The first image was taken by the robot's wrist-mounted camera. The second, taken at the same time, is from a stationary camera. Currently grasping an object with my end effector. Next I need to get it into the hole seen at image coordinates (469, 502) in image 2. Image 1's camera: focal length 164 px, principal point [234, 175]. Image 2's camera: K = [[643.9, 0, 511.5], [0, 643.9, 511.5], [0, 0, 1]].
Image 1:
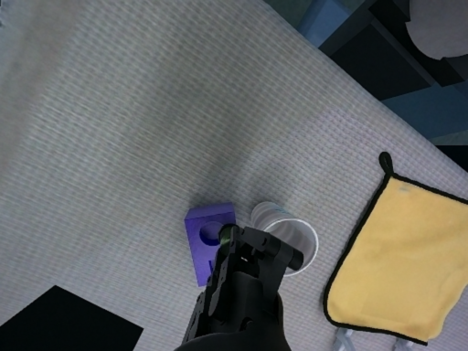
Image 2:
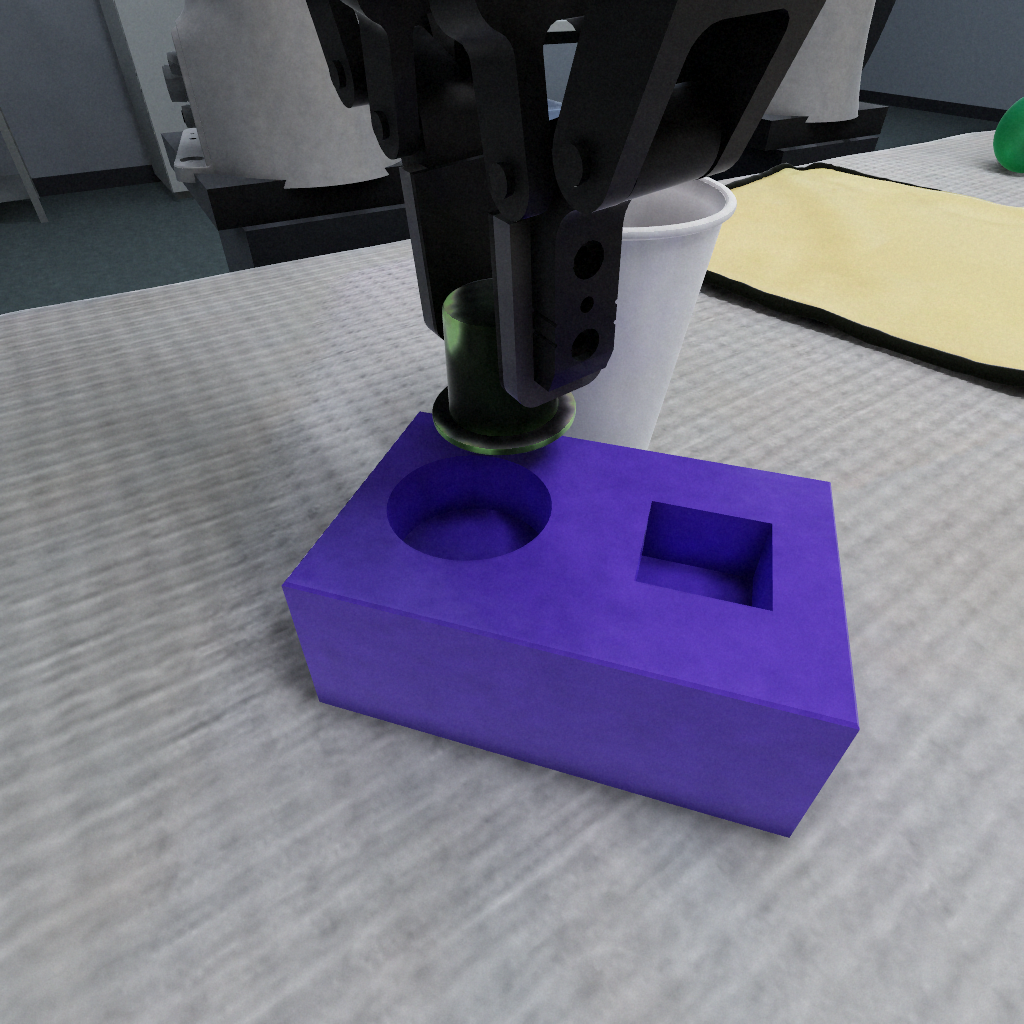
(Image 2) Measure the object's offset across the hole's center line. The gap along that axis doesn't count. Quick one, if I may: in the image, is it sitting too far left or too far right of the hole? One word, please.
right

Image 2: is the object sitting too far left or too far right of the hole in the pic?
too far right

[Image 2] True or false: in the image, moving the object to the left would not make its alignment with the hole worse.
True

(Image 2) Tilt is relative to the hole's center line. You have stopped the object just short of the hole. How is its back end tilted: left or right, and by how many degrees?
Left, 2.9°

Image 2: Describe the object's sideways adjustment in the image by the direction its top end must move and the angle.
Right, 2.9°

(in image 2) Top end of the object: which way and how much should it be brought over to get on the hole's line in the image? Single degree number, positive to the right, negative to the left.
2.9°

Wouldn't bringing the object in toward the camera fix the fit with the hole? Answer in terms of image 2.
Yes

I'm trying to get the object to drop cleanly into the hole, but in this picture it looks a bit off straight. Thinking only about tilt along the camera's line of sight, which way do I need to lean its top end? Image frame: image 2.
Away from the camera

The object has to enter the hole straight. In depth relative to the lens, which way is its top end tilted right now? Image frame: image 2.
Toward the lens

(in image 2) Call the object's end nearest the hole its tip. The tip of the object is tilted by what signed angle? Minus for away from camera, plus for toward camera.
-3.1°
